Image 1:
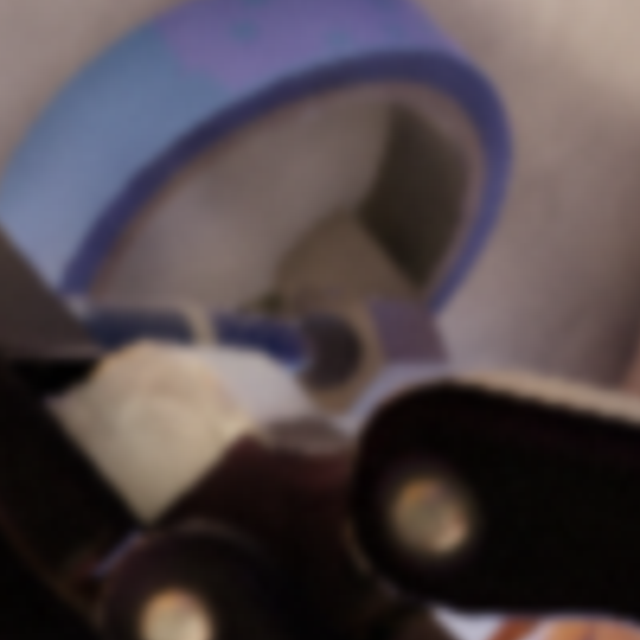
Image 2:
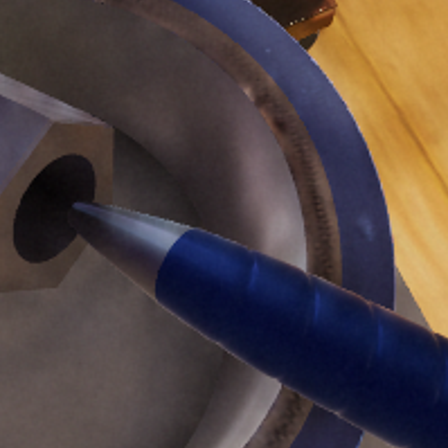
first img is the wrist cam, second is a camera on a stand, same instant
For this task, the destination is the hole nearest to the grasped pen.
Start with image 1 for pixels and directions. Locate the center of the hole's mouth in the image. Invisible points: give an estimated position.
(322, 350)

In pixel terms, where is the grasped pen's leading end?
(308, 350)

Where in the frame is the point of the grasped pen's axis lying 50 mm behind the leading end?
(174, 348)

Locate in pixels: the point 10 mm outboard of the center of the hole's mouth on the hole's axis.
(300, 350)

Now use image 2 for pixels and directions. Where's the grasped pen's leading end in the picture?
(76, 212)

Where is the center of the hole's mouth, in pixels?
(55, 209)

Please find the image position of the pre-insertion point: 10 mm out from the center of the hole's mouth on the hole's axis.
(128, 247)

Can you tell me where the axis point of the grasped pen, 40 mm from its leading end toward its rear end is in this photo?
(414, 390)

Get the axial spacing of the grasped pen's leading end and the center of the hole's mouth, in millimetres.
2 mm

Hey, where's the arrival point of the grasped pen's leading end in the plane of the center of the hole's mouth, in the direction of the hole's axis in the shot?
(65, 207)

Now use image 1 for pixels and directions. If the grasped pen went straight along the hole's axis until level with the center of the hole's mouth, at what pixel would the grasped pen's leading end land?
(312, 350)

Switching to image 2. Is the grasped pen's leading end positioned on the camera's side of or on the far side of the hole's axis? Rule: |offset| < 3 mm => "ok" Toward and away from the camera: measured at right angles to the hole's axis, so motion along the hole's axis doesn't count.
ok

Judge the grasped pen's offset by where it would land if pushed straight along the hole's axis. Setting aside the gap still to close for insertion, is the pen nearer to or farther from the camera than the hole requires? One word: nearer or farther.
farther

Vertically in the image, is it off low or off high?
High

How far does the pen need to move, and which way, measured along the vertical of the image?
1 mm toward the bottom
